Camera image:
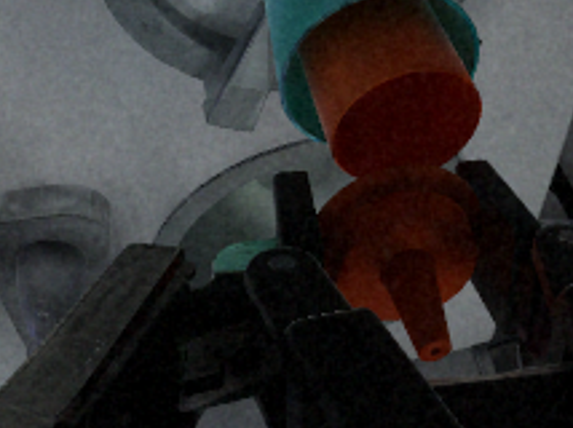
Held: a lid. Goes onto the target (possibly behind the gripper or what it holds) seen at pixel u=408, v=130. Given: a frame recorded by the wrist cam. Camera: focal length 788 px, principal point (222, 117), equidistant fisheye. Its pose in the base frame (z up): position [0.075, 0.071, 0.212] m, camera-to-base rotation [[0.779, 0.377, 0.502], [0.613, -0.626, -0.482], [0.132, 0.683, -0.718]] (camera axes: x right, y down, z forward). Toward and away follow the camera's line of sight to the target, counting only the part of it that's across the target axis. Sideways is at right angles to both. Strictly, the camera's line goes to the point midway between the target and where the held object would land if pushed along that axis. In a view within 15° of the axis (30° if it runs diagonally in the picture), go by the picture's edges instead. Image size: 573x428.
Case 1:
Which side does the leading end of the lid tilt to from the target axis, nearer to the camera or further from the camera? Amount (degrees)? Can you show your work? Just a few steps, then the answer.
If it were straight, the lid would be seen about 56° from end-on
It's seen about 46° from end-on
Its back end leans 56 - 46 = 10° nearer to the camera, so its leading end points further from the camera
Answer: further, 10 degrees
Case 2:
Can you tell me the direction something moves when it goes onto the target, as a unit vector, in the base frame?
[0.00, 0.00, -1.00]
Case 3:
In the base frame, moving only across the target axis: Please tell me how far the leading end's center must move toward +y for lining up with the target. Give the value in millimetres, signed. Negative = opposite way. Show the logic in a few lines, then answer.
Move to the right ≈ 10.3 mm, along [0.48, 0.88, 0.00]
Move further from the camera ≈ 0.4 mm, along [0.88, -0.48, 0.00]
y: 10.3 × 0.88 + 0.4 × -0.48 = 8.9 mm
Answer: 8.9
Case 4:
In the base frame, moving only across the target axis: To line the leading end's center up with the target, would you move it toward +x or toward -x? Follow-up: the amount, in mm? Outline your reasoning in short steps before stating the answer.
Move to the right ≈ 10.3 mm, along [0.48, 0.88, 0.00]
Move further from the camera ≈ 0.4 mm, along [0.88, -0.48, 0.00]
x: 10.3 × 0.48 + 0.4 × 0.88 = 5.3 mm
Answer: +x, 5.3 mm
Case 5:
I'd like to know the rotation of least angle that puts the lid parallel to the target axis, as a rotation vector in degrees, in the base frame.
[5, 8, 0]
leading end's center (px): (394, 234)
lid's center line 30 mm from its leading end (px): (435, 351)
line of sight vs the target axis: 49 degrees
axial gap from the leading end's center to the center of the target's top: 24.5 mm
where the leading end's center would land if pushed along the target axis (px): (364, 146)
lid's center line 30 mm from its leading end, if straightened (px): (438, 365)
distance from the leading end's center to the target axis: 10.3 mm
